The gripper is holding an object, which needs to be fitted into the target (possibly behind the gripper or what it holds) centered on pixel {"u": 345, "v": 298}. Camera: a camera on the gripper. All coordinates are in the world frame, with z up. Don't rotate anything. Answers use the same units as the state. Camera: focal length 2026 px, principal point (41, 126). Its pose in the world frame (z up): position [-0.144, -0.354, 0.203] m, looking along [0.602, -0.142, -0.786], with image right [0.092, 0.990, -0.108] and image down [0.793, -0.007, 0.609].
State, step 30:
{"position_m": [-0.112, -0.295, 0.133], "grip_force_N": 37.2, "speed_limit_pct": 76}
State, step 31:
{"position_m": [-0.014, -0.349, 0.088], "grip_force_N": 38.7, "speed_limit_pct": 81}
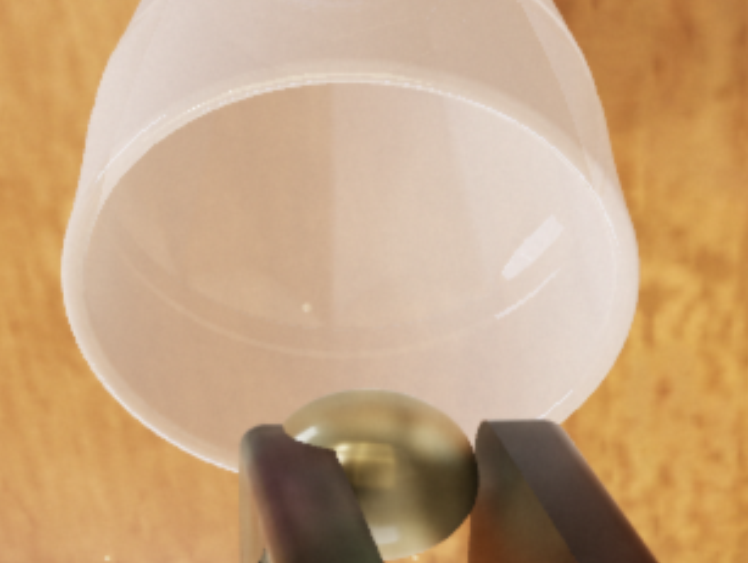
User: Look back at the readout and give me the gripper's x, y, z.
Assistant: [-0.014, -0.349, 0.088]
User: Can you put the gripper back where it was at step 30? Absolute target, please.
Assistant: [-0.112, -0.295, 0.133]
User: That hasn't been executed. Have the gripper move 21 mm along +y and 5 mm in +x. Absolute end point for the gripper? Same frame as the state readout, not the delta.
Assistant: [-0.009, -0.328, 0.088]
